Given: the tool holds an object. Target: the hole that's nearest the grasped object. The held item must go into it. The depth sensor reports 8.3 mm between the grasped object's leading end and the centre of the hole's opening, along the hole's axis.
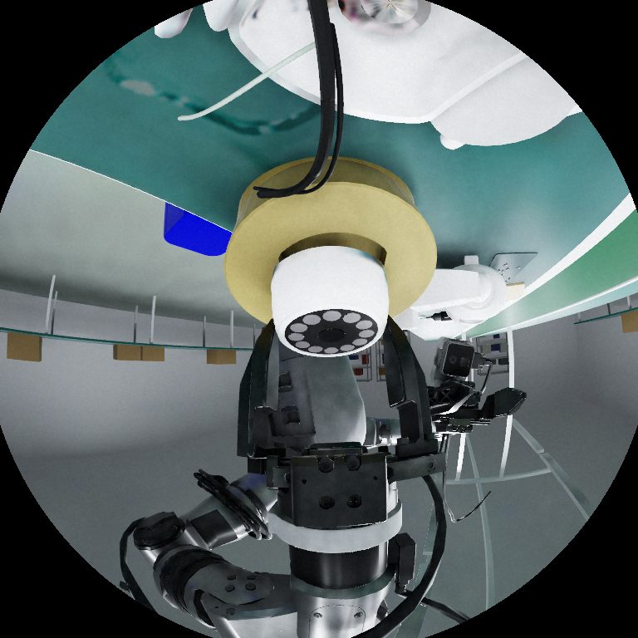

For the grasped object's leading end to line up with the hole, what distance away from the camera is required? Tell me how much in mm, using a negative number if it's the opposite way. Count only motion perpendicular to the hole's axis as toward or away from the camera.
-0.8
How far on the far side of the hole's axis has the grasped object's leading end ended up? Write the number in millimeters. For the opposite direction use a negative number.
0.8
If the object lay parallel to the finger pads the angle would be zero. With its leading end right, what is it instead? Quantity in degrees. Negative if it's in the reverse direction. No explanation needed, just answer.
-1
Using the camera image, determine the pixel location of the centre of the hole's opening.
(333, 284)
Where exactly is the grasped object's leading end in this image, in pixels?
(328, 295)
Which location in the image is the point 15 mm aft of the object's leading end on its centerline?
(330, 315)
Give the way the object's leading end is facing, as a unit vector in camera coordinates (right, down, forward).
[-0.03, -0.84, 0.54]
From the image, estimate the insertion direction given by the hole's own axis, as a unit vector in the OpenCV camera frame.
[-0.04, -0.84, 0.54]
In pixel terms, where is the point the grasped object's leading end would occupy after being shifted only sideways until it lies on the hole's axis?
(334, 294)
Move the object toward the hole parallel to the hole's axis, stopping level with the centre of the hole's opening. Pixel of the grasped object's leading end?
(327, 285)
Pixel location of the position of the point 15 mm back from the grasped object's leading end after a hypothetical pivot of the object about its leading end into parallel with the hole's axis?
(330, 314)
